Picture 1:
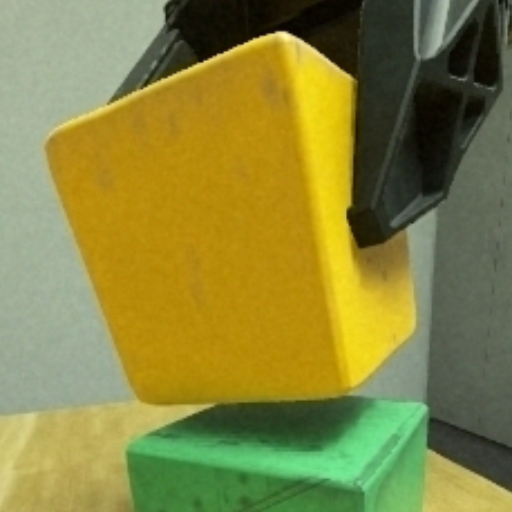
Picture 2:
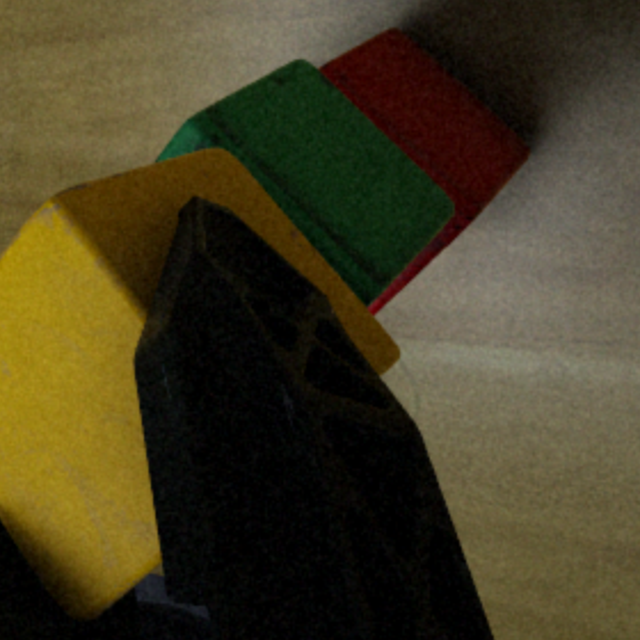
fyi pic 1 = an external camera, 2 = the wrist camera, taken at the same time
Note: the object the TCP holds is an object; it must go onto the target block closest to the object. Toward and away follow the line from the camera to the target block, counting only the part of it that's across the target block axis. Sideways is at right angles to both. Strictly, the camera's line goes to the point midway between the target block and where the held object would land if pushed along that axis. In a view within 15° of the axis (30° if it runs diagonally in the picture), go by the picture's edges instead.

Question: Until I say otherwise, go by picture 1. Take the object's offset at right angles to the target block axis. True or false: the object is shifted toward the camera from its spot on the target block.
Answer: False
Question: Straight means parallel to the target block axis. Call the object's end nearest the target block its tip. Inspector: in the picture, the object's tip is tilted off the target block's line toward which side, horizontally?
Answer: Right
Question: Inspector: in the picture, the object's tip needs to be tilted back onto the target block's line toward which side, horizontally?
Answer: Left
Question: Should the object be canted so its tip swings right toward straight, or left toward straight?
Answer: Left
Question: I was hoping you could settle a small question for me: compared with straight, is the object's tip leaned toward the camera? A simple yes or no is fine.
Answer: No
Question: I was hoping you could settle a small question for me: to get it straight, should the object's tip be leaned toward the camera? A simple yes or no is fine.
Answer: Yes
